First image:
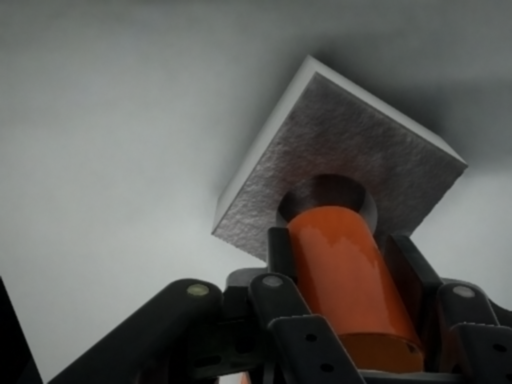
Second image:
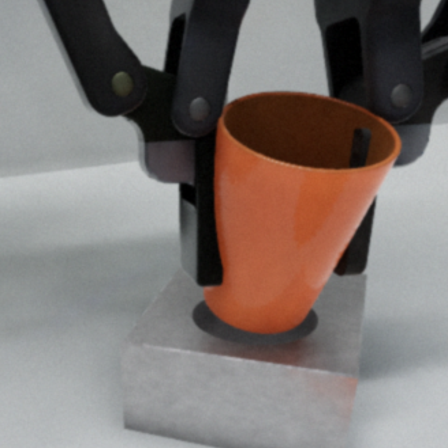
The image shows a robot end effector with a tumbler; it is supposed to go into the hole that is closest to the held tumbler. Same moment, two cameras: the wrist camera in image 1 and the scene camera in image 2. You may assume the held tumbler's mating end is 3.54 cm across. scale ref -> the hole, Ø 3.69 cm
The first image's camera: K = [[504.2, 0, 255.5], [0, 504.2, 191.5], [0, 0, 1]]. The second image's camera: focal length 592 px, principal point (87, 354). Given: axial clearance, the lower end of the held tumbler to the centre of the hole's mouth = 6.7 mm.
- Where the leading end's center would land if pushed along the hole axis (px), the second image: (253, 319)
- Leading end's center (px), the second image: (254, 299)
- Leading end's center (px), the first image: (324, 236)
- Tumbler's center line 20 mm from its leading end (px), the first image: (333, 280)
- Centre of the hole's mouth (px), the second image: (253, 315)
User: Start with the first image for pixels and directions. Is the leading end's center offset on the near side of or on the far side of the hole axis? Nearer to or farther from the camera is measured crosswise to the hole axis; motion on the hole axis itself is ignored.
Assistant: Far side
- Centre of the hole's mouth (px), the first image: (326, 220)
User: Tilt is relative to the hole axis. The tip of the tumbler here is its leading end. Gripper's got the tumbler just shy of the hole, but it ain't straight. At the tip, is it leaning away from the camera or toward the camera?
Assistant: Toward
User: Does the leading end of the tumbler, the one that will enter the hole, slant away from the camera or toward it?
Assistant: toward
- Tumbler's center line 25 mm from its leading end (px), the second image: (276, 228)
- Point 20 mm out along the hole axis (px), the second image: (258, 253)
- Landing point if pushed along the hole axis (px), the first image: (322, 226)
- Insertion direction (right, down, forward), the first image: [0.01, -0.42, 0.91]
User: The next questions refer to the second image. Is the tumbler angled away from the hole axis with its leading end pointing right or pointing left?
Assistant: Left
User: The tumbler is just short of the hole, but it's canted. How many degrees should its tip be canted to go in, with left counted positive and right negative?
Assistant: -10°
